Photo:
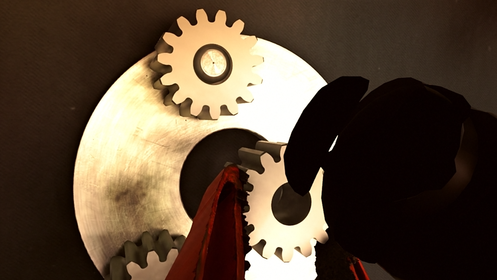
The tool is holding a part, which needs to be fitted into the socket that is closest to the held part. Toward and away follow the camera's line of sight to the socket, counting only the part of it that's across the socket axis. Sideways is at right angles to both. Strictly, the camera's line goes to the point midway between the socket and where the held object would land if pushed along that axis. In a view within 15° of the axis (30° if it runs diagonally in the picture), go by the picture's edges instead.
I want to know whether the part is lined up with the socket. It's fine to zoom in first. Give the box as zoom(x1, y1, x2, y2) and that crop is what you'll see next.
zoom(130, 80, 330, 280)
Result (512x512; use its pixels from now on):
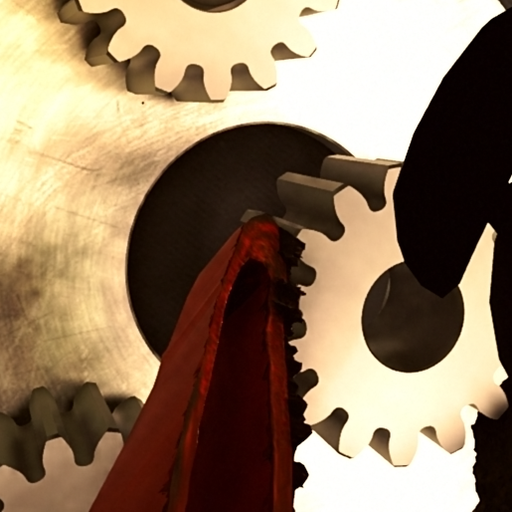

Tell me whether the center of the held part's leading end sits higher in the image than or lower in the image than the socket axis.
Higher

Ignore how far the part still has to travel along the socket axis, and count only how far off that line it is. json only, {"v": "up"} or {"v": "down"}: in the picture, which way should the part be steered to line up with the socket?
{"v": "down"}

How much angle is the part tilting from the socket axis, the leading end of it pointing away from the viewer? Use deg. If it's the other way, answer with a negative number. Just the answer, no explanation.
1.1

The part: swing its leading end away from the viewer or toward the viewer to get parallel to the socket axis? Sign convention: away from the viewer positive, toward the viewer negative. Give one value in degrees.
-1.1

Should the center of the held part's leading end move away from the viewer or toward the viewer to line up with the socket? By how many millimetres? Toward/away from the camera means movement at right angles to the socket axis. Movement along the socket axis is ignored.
Toward, 5.9 mm

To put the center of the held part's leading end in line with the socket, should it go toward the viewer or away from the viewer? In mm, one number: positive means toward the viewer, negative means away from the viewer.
5.9
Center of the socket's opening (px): [266, 262]
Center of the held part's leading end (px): [346, 284]
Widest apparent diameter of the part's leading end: 261 px
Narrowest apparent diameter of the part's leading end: 237 px
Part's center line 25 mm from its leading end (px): [413, 316]
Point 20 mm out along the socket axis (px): [304, 283]
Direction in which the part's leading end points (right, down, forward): [-0.33, -0.05, 0.94]
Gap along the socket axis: 22.0 mm
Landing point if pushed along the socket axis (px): [300, 262]
